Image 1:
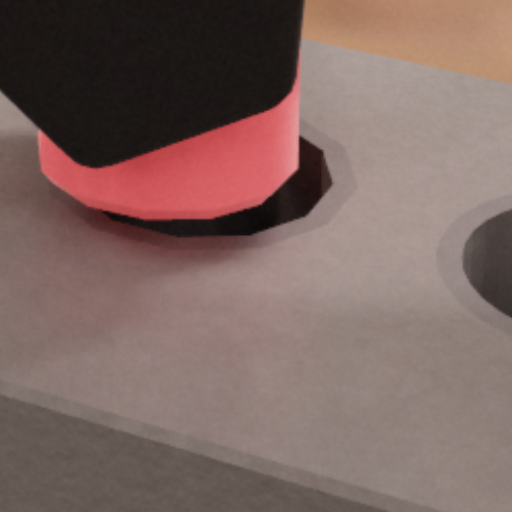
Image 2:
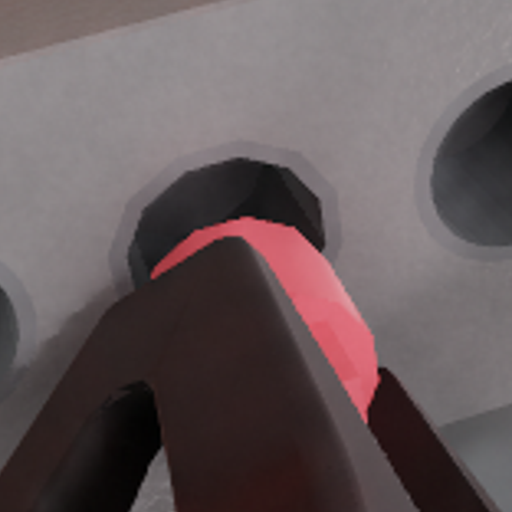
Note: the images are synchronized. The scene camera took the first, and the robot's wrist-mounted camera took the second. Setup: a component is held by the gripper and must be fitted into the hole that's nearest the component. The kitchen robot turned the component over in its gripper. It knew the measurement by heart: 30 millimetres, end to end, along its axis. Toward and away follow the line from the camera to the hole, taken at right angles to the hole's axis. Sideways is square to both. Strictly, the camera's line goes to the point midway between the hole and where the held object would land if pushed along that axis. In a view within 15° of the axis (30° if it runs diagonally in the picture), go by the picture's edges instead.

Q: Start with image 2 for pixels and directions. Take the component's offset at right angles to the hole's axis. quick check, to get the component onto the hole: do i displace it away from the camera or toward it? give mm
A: toward the camera, 3.9 mm

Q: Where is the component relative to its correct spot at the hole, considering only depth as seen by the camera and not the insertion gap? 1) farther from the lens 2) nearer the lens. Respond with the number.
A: 1

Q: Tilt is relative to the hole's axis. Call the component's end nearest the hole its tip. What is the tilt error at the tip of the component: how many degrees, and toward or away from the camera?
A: 5° away from the camera

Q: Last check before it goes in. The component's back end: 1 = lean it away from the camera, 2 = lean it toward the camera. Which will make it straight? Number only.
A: 1
